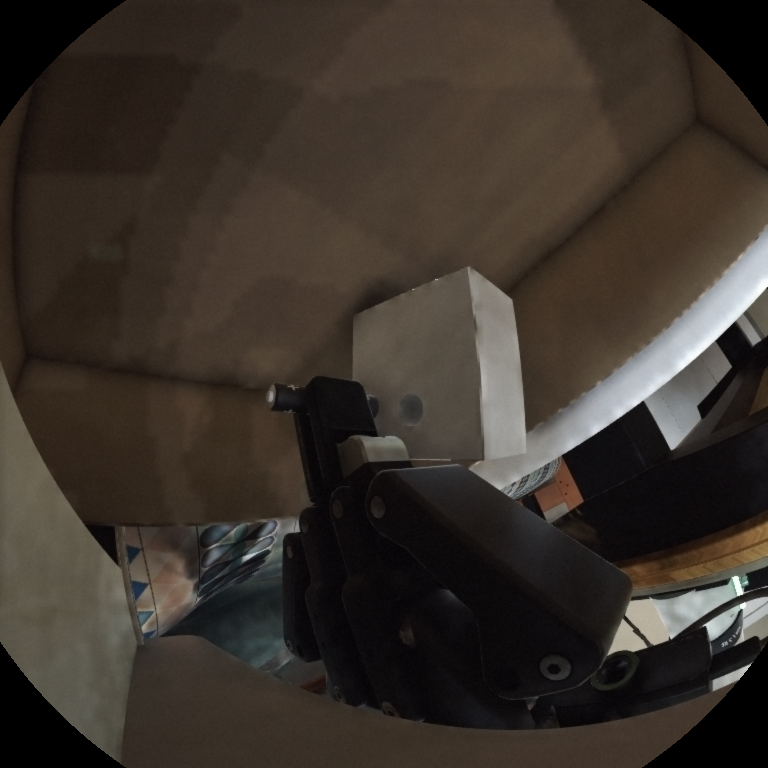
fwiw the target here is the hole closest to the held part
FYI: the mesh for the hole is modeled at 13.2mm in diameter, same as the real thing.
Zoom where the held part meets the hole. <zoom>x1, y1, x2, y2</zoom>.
<zoom>340, 350, 450, 460</zoom>
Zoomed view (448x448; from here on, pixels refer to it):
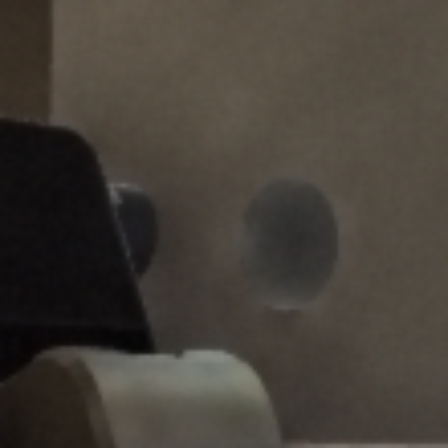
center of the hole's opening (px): (286, 243)
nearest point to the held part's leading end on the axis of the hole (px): (199, 236)
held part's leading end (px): (132, 235)
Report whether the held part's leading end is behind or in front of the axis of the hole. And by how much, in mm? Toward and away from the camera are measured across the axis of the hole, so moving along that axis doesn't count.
behind, 9 mm
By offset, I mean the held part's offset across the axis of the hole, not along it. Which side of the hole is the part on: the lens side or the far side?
the far side
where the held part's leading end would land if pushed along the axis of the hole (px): (219, 243)
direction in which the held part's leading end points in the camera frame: [0.77, 0.13, 0.62]
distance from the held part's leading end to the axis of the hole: 9 mm
